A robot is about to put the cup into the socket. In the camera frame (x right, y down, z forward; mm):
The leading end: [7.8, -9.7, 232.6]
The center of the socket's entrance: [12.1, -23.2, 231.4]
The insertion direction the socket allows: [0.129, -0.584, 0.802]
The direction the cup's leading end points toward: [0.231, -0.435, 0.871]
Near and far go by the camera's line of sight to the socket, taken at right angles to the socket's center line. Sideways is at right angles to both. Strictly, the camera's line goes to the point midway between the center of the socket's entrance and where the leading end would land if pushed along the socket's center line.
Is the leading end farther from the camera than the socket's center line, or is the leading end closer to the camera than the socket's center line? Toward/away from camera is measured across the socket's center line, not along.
farther

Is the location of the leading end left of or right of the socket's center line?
left

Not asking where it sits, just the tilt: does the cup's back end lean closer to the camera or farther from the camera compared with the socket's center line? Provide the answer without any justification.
closer

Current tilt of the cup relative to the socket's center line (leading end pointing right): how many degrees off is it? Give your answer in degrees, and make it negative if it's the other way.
7.1
